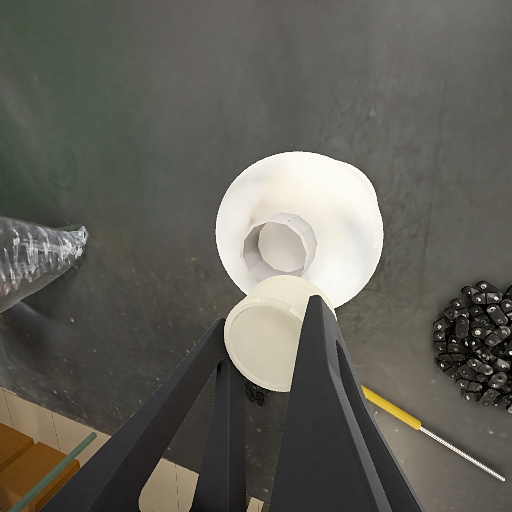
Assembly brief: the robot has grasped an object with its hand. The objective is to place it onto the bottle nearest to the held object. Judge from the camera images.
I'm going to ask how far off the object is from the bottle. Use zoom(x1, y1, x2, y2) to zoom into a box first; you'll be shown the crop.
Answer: zoom(180, 180, 470, 470)
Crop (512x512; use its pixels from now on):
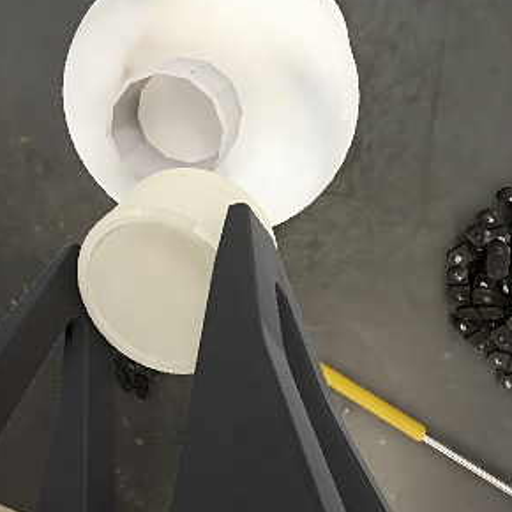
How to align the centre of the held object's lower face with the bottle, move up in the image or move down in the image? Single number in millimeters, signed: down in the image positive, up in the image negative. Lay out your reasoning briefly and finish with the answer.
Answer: Leading end at (193, 244), bottle at (164, 131)
Gap along the axis ≈ 7.9 mm
Pushed straight on, it lands at (200, 230)
Its miss has a component of 94.0 px down in the image
Scale that way ≈ 3.67 px/mm
Offset = 94.0 / 3.67 = 25.6 mm
So: -25.6
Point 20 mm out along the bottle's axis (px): (137, 155)
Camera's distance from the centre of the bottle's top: 12.7 cm
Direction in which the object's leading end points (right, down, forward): [0.40, -0.21, 0.89]
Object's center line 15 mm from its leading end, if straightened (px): (176, 276)
